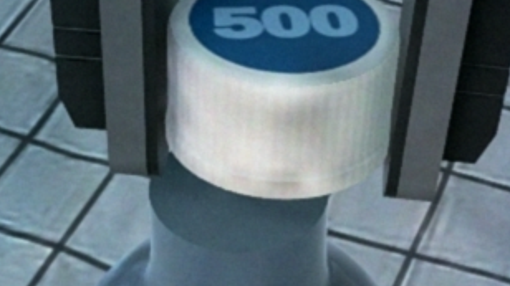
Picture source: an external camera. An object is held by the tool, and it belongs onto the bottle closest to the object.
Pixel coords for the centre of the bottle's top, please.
(239, 188)

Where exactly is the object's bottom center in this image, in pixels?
(278, 130)

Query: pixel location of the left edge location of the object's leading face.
(165, 125)

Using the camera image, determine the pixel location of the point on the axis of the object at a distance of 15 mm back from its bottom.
(284, 35)

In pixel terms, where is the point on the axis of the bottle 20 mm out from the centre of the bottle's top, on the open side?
(239, 72)

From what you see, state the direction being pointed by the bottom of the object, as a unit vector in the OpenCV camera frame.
[-0.06, 0.73, 0.68]

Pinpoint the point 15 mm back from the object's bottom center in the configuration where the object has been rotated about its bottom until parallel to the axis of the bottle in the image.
(281, 41)

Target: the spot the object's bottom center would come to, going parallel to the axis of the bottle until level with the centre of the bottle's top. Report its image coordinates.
(277, 165)

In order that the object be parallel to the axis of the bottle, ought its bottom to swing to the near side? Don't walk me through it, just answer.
No

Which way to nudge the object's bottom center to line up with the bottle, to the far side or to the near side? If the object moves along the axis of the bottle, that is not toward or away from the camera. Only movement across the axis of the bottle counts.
Near side

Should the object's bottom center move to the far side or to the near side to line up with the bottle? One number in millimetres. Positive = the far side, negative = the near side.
-5.1
